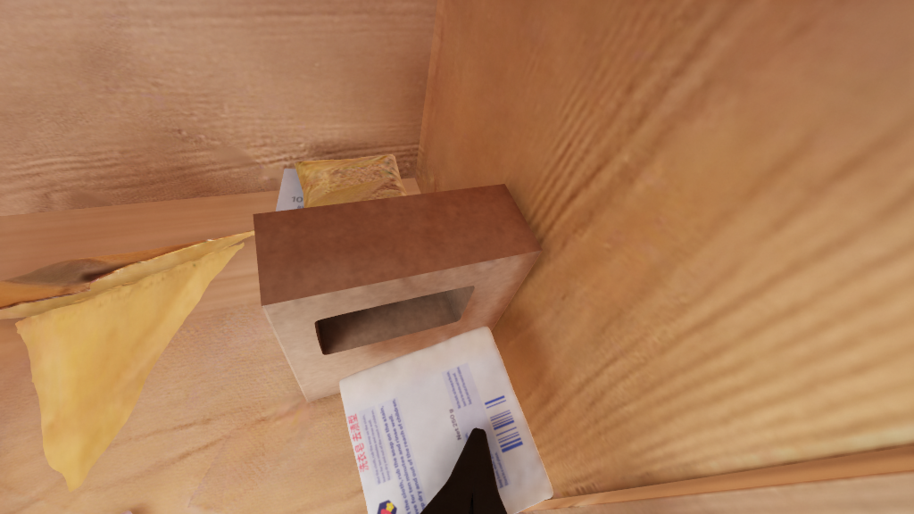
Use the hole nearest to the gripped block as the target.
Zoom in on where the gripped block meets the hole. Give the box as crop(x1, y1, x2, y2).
crop(250, 174, 590, 514)
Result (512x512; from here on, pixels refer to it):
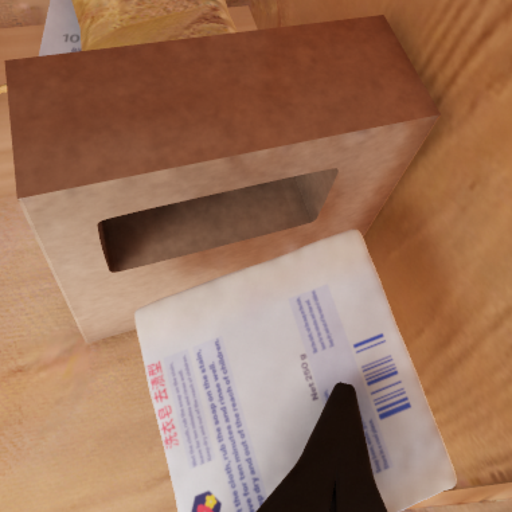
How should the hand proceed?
Tilt the gripped block's tail end 8° closer to the camera, pivoting on its leading end. Twist it 16° clockwise, as seen from its tail end. Move the gripped block 0.004 m left and 0.011 m closer to the camera. Then guide it straight in.
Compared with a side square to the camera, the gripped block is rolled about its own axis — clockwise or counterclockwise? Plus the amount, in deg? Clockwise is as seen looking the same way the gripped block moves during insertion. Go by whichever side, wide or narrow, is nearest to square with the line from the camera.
4° counterclockwise
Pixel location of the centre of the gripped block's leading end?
(252, 272)
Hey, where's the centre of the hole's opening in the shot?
(223, 221)
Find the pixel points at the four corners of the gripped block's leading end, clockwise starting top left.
(130, 307), (354, 222), (349, 245), (164, 316)
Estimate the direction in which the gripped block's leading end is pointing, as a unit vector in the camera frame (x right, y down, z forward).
[-0.35, -0.86, 0.37]
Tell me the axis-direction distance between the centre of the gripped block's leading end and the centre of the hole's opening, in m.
0.016
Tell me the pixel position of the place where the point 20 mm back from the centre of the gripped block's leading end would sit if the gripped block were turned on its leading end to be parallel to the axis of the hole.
(271, 333)
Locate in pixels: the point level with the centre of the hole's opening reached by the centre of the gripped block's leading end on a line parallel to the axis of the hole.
(239, 229)
